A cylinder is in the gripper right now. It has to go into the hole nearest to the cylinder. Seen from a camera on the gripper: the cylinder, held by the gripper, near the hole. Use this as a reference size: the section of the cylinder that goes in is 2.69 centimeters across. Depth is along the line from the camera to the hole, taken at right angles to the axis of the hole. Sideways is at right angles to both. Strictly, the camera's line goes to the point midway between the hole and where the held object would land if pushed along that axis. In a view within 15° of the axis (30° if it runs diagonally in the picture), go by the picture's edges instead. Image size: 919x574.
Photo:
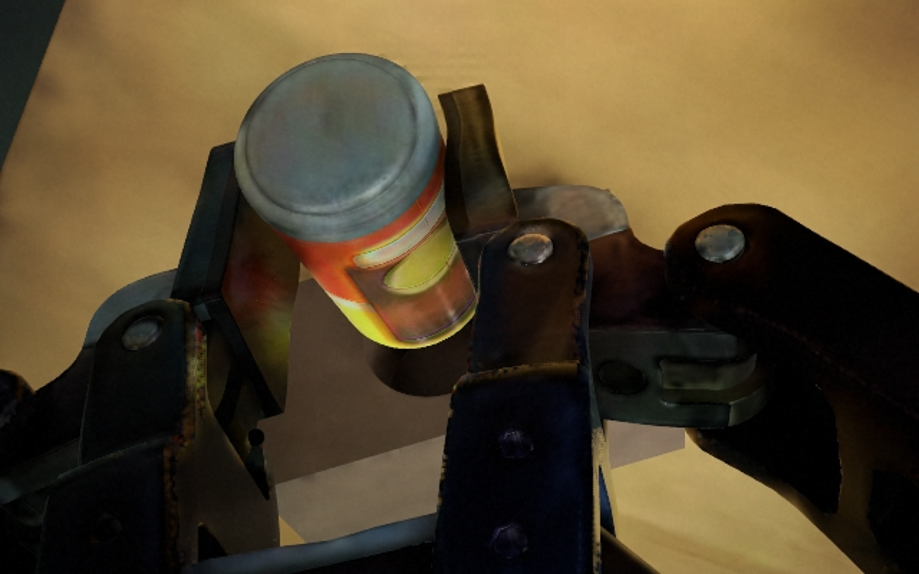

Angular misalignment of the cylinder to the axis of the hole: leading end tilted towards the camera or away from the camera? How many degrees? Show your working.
If it were straight, the cylinder would be seen about 37° from end-on
It's seen about 26° from end-on
Its rear end leans 37 - 26 = 11° towards the camera, so its leading end points away from the camera
=> 11 degrees away
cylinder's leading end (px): [414, 278]
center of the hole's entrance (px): [435, 330]
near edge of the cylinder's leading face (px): [443, 343]
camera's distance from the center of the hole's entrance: 18.3 cm
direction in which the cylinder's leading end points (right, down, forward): [0.17, 0.36, 0.91]
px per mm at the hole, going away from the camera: 4.4
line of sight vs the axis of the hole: 33 degrees

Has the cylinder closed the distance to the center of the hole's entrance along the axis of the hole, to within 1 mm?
no
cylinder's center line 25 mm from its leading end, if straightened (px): [376, 190]
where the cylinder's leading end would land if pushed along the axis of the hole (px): [435, 328]
